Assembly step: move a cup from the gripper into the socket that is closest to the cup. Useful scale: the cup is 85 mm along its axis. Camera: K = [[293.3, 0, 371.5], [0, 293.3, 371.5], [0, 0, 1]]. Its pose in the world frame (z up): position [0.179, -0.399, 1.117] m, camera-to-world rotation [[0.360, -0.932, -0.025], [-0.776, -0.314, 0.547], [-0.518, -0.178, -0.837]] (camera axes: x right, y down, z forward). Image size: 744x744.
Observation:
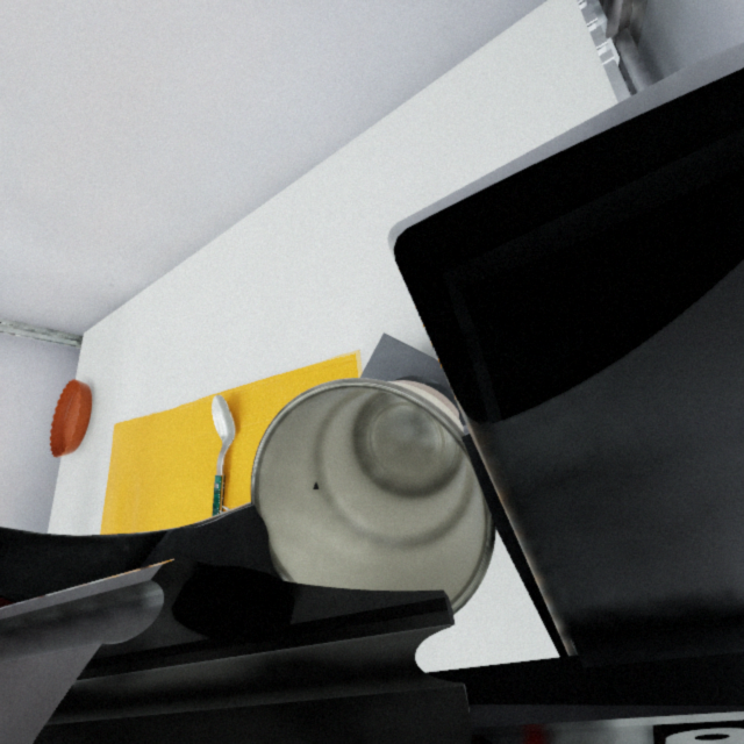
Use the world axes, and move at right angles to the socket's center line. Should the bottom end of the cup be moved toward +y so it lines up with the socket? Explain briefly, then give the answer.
Move toward the bottom of the picture ≈ -6.4 mm, along [-0.91, -0.42, 0.00]
Move further from the camera ≈ 7.3 mm, along [-0.42, 0.91, 0.00]
y: -6.4 × -0.42 + 7.3 × 0.91 = 9.3 mm
So: Yes
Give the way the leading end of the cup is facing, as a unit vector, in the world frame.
[0.10, 0.31, -0.94]
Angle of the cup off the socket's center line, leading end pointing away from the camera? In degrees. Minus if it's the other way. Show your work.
Leading end at (405, 439)
50 mm back along its center line: (384, 469)
If it were straight, that would be at (357, 441)
The difference has a component of 24.3 px nearer to the camera
At about 2.01 px/mm, that's 24.3 / 2.01 = 12.1 mm
Its tail end leans asin(12.1 / 50) = 14° that way, so its leading end points further from the camera
So: 14
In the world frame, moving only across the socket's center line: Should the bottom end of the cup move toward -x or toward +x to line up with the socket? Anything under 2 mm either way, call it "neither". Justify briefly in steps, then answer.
Move toward the bottom of the picture ≈ -6.4 mm, along [-0.91, -0.42, 0.00]
Move further from the camera ≈ 7.3 mm, along [-0.42, 0.91, 0.00]
x: -6.4 × -0.91 + 7.3 × -0.42 = 2.8 mm
So: +x
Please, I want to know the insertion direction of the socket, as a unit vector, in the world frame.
[0.00, 0.00, -1.00]
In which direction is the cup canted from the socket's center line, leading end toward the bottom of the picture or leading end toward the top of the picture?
Up
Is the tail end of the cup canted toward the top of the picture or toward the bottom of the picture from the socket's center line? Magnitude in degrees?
13 degrees down
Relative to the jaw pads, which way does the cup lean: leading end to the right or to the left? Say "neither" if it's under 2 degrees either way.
neither
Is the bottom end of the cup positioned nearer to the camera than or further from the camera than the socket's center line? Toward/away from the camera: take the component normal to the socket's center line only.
Nearer
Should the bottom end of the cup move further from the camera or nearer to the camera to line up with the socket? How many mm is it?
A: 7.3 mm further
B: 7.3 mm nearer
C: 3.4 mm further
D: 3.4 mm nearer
A
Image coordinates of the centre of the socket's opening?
(410, 429)
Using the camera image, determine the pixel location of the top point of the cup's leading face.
(402, 386)
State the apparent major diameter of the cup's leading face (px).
110
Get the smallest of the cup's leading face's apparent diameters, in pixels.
103
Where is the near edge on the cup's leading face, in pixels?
(461, 437)
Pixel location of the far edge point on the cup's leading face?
(355, 442)
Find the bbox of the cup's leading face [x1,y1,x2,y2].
[355, 386, 461, 493]
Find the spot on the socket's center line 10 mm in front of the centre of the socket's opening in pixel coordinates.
(403, 429)
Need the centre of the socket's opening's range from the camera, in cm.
20.0 cm
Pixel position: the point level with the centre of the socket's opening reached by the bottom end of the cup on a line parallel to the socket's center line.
(420, 439)
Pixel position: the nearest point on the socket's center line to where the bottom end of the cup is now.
(394, 428)
